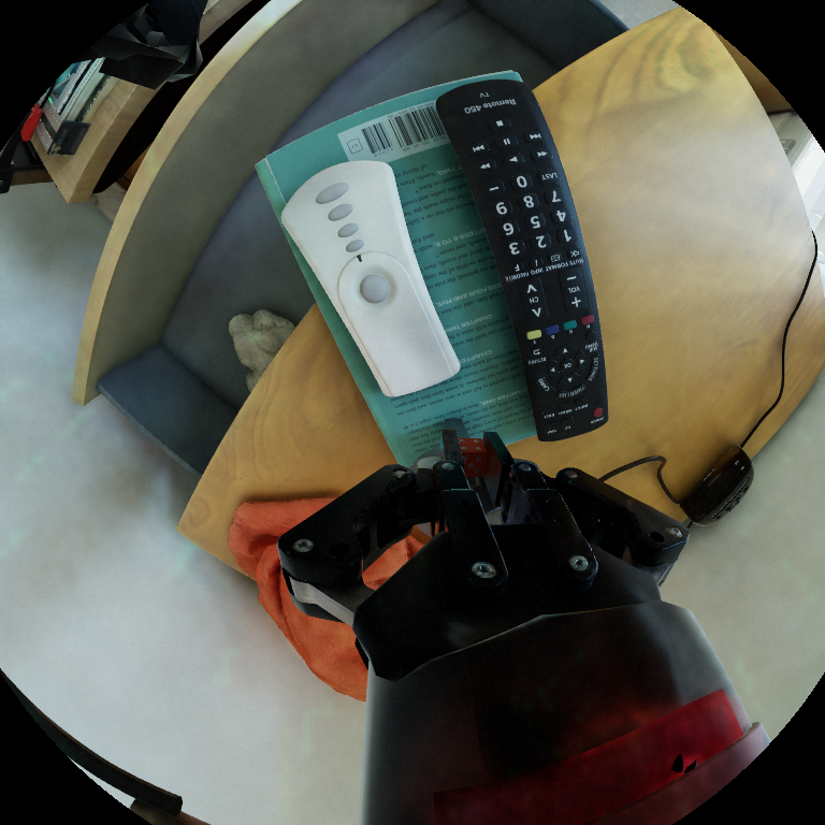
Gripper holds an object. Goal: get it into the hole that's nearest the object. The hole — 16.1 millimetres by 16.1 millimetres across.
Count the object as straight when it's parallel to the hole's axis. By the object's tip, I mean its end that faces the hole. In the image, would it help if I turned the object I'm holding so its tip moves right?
Yes
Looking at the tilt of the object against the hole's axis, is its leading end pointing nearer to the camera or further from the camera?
nearer
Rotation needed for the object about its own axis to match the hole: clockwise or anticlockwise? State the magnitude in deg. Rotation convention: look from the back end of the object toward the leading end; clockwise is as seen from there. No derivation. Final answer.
clockwise, 0.6 deg
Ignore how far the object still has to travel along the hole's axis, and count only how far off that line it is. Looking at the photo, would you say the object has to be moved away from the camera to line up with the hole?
No
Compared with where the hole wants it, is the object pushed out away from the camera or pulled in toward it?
Pushed out
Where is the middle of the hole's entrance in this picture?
(462, 475)
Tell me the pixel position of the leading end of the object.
(466, 469)
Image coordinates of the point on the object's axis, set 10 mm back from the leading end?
(469, 452)
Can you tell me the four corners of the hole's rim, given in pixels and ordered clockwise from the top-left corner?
(446, 466), (475, 465), (480, 484), (448, 486)
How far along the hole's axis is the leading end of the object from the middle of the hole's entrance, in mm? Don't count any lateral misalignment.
3 mm
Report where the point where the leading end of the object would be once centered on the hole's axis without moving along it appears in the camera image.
(462, 471)
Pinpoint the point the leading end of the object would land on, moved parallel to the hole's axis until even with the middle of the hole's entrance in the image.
(466, 473)
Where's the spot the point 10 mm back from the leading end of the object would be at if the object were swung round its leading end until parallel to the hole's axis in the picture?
(468, 453)
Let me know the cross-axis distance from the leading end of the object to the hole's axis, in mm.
3 mm
